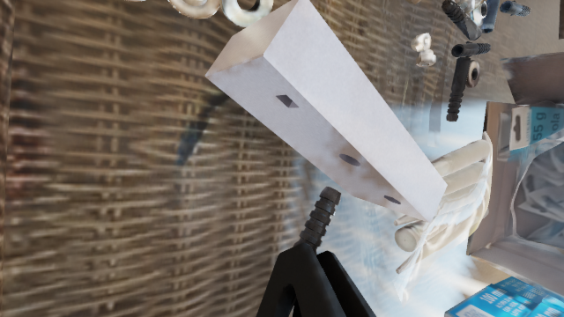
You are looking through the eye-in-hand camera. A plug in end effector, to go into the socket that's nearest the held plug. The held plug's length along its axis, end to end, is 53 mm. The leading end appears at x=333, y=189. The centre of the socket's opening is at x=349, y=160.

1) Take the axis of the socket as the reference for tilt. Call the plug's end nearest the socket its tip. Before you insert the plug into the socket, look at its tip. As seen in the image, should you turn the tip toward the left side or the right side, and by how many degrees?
The right side, 3 degrees

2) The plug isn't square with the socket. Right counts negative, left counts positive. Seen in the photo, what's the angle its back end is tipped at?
-3°

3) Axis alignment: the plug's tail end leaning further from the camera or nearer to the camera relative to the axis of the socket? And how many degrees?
nearer, 1°

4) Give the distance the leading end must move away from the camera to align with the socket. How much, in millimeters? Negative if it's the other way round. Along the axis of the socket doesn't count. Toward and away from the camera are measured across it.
-2.1

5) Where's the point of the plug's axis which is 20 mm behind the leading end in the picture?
x=313, y=233

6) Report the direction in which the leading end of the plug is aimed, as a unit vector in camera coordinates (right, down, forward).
[0.46, -0.86, 0.21]

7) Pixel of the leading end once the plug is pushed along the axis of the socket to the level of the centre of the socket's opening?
x=349, y=161

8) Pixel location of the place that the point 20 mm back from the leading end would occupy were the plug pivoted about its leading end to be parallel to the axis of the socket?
x=311, y=231

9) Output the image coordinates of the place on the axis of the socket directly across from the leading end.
x=334, y=188
